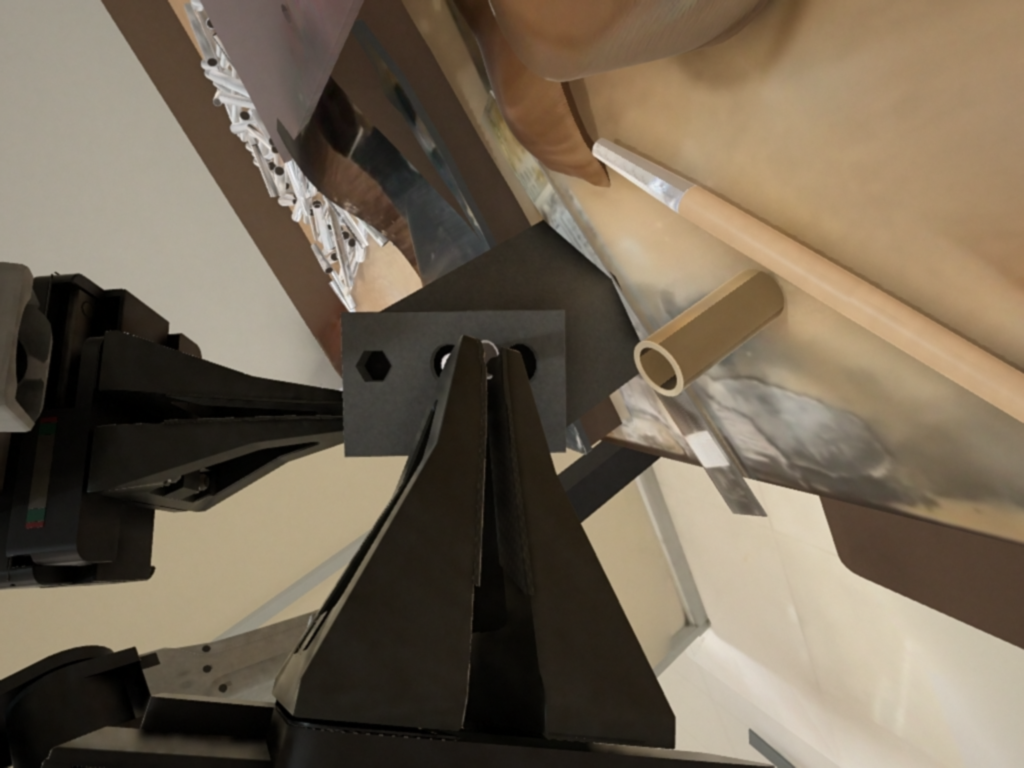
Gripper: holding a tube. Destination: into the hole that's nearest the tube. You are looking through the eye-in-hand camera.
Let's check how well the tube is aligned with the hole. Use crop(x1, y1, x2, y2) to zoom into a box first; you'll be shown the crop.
crop(400, 320, 500, 420)
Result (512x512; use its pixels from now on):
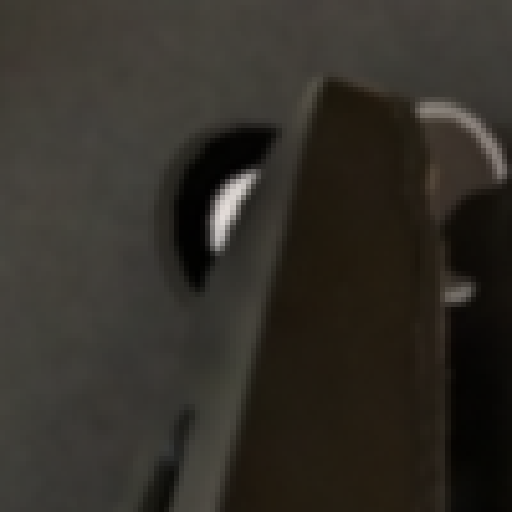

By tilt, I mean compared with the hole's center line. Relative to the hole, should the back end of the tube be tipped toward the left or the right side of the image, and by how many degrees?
Toward the left side, 15.0 degrees

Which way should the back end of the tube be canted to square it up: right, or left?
It should be canted left.

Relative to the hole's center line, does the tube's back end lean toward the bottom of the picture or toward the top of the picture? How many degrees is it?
2.4 deg up

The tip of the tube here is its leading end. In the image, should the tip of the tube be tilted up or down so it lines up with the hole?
up

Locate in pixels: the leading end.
(252, 232)

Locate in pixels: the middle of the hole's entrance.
(247, 230)

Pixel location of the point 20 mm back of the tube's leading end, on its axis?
(333, 219)

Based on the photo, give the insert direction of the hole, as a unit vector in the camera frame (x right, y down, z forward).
[-0.05, -0.04, 1.00]

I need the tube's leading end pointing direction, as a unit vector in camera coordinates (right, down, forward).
[-0.30, 0.00, 0.95]

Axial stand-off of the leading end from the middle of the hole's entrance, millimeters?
Can't tell exactly when looking along the axis: about 0 to 14 mm. A look from the side would help.

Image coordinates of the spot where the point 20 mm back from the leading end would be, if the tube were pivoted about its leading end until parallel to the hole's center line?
(227, 236)

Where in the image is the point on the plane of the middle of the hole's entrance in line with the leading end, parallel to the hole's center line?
(253, 232)
